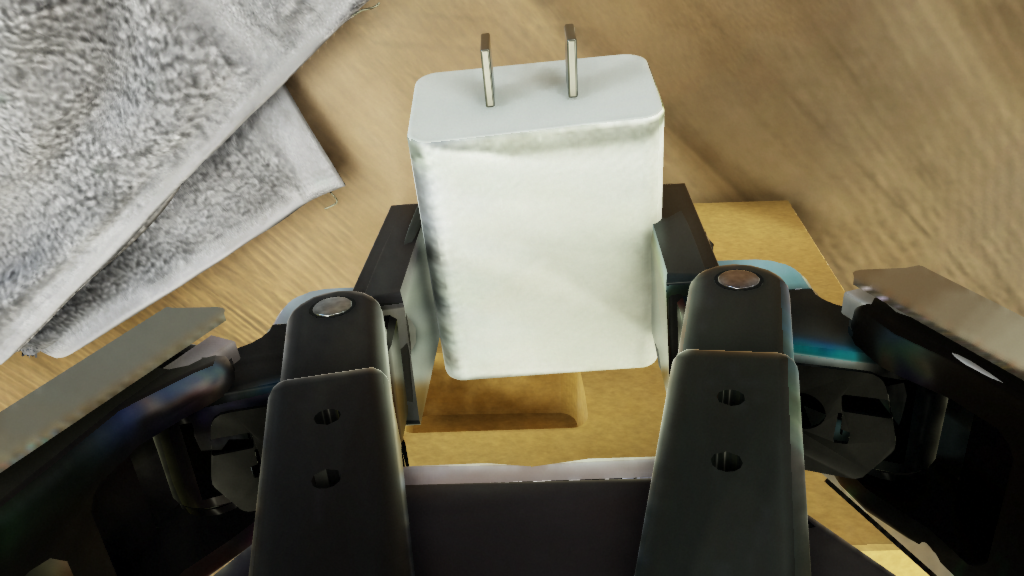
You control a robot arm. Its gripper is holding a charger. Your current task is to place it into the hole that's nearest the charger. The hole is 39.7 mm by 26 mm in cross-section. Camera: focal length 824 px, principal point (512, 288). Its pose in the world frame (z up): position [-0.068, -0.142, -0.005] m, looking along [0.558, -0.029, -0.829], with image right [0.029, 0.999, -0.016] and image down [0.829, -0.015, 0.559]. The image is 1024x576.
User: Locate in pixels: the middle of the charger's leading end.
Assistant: (548, 333)
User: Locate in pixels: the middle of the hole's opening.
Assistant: (492, 388)
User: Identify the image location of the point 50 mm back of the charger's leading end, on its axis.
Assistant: (528, 83)
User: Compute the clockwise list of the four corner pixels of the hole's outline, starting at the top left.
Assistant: (406, 353), (579, 348), (589, 427), (395, 433)
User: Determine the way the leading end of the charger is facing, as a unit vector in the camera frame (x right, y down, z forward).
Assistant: [0.09, 0.78, 0.62]
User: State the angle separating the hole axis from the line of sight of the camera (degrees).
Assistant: 49 degrees
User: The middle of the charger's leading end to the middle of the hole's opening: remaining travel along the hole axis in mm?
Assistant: 24.7 mm
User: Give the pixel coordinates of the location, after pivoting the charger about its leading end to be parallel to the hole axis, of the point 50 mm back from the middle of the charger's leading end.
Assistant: (547, 71)
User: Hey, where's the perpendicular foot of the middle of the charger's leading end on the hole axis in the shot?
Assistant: (487, 294)
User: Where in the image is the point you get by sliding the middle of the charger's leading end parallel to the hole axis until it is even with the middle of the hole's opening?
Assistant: (549, 430)
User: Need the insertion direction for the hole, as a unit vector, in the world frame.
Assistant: [1.00, 0.00, 0.00]
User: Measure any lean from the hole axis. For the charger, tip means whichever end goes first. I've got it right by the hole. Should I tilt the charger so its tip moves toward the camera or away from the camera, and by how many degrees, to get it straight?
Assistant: Tip toward the camera, 5°
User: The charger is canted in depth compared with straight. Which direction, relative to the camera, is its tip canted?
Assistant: Away from the camera
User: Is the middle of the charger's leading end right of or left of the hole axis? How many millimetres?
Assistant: Right, 11.6 mm
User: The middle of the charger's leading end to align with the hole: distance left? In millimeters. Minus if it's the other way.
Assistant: 11.6
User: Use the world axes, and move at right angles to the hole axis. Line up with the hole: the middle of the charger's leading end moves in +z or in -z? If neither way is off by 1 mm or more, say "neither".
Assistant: -z
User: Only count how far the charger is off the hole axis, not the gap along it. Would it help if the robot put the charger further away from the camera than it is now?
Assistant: Yes
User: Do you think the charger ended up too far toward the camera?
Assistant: Yes
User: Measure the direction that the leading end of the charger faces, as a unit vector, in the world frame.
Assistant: [0.99, 0.06, -0.08]
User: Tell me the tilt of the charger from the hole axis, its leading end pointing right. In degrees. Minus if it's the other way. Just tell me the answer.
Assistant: 4
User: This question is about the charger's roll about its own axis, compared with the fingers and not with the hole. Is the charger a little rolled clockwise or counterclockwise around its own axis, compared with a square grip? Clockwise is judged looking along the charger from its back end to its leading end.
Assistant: Counterclockwise
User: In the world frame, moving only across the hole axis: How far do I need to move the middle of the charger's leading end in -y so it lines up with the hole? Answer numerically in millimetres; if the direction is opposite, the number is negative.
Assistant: 12.0
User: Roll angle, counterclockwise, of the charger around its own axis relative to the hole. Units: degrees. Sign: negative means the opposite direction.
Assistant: -1
